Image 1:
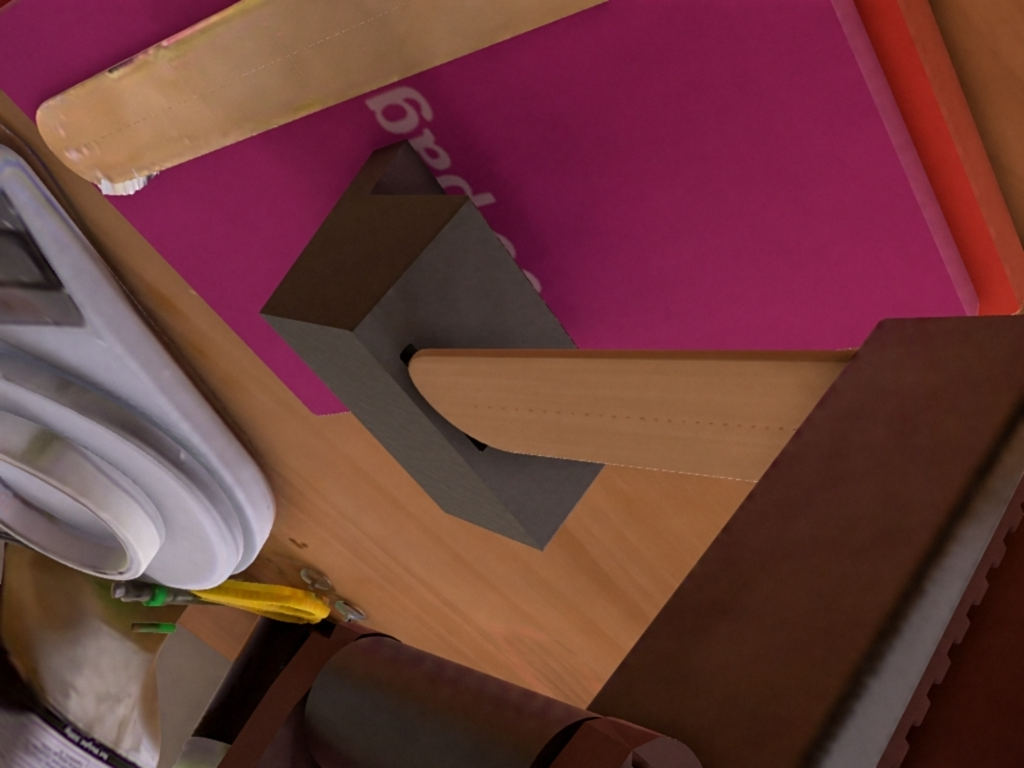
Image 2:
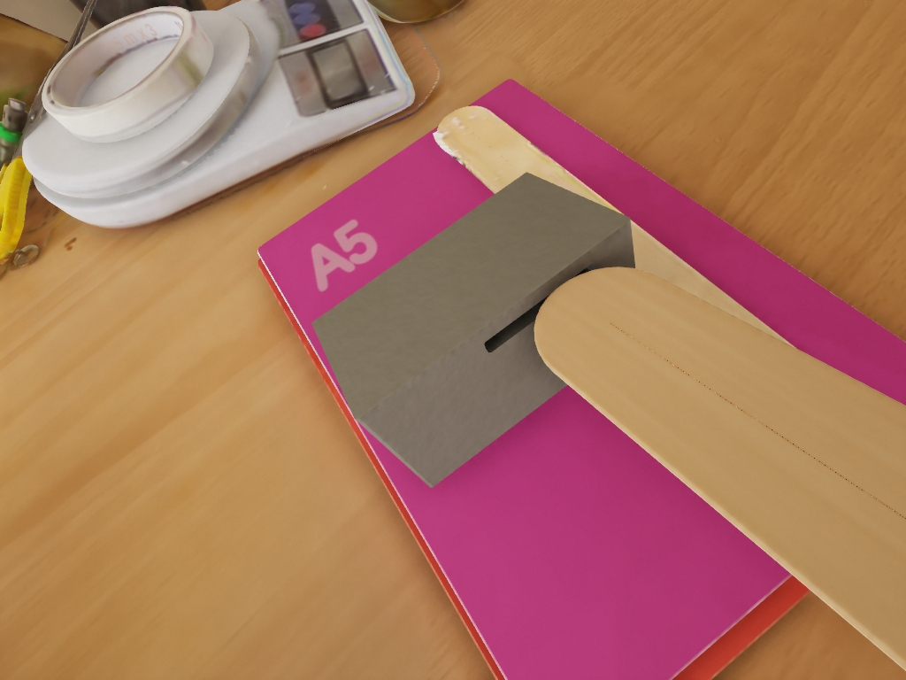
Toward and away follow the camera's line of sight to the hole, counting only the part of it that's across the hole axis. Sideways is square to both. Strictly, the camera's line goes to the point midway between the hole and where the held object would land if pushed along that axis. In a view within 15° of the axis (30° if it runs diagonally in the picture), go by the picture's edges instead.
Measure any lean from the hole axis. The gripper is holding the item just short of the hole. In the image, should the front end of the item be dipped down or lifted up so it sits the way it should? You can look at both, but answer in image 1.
up

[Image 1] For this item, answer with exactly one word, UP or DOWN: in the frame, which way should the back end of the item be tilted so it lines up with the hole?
DOWN

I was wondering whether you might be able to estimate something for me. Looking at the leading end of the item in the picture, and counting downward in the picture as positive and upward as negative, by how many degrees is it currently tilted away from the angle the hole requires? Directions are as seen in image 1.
+6°

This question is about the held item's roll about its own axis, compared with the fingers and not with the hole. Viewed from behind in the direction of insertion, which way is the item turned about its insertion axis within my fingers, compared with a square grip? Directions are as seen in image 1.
Anticlockwise

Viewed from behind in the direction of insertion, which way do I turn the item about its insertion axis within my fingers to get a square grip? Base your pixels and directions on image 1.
Clockwise

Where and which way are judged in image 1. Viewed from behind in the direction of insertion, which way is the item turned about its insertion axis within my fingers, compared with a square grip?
Anticlockwise

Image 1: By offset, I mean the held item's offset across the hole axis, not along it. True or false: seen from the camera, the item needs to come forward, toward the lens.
False
